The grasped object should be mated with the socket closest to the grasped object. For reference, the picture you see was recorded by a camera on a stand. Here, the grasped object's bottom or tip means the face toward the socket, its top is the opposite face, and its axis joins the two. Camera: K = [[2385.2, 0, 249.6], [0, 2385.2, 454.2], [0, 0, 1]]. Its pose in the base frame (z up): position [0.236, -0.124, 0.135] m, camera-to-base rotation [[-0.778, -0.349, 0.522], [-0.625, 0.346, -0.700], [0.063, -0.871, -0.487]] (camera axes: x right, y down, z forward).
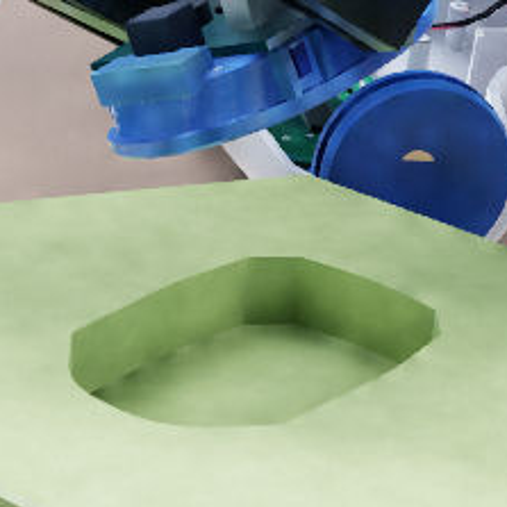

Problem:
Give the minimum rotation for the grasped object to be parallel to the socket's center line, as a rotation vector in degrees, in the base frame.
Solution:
[9, -21, 0]
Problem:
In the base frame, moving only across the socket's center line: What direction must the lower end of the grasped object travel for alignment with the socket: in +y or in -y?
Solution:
+y
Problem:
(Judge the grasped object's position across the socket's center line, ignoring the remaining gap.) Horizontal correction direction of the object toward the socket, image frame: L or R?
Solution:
L
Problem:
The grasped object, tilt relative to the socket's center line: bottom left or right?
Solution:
right
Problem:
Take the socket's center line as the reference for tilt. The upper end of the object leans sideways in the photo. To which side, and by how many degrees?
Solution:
Left, 22°
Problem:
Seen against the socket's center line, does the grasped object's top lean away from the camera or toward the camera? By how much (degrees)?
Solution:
away, 6 degrees
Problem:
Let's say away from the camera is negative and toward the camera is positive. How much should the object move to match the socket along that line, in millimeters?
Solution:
+2.9 mm
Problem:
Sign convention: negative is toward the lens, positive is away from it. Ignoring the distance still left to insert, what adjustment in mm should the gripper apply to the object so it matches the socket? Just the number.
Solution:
-2.9
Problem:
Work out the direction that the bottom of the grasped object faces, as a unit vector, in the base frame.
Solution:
[-0.36, -0.15, -0.92]
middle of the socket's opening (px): (250,339)
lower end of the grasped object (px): (279,93)
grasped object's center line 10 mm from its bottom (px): (252,15)
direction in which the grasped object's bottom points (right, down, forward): [0.31, 0.88, 0.36]
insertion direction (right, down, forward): [-0.06, 0.87, 0.49]
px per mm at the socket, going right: 8.0
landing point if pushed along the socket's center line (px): (261,330)
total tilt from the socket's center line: 23 degrees
